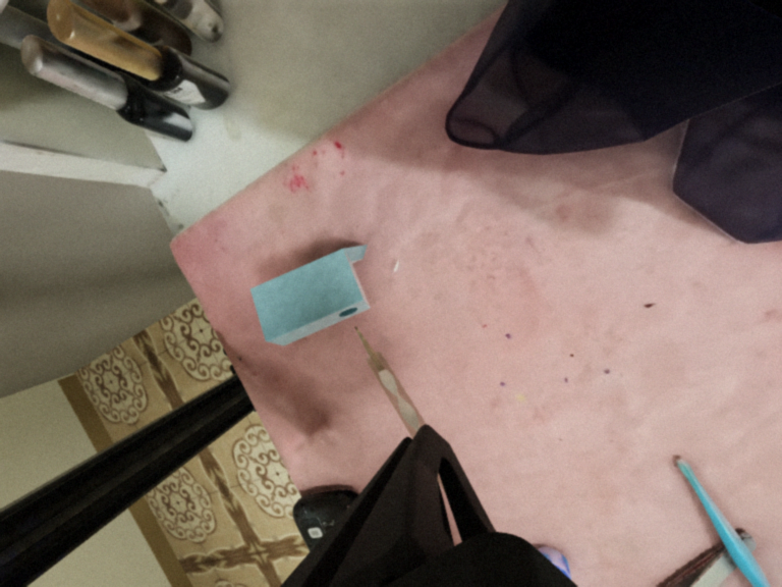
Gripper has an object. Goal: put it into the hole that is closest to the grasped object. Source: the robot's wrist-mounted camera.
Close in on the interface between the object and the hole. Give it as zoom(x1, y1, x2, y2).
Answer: zoom(310, 280, 420, 390)
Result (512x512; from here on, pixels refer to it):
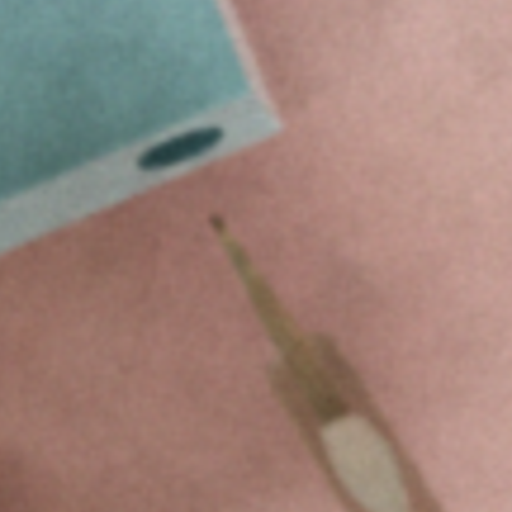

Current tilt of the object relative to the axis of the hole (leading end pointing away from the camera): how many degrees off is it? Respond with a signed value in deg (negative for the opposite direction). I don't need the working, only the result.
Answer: 10

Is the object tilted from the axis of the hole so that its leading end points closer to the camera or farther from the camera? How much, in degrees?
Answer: farther, 10°

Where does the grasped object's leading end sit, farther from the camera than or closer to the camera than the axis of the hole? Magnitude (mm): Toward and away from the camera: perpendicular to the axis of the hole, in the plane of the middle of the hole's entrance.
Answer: closer, 0.4 mm

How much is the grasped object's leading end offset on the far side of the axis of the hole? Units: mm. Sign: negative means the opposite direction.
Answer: -0.4

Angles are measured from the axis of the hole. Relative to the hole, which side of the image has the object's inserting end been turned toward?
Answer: Left

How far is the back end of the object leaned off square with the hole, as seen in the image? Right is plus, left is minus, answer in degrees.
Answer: 9°

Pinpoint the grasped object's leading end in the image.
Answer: (213, 216)

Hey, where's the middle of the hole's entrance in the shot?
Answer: (180, 149)

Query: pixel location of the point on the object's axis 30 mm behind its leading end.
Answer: (367, 468)

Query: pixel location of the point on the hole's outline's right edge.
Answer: (223, 132)

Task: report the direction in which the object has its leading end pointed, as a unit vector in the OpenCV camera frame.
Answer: [-0.53, -0.74, 0.41]

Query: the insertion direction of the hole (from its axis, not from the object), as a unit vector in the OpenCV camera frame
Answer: [-0.38, -0.88, 0.28]

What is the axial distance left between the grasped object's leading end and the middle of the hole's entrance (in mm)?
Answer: 8.1 mm

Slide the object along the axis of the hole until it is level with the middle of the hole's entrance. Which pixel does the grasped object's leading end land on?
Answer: (186, 145)

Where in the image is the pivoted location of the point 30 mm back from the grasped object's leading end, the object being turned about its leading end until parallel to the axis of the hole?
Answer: (323, 499)
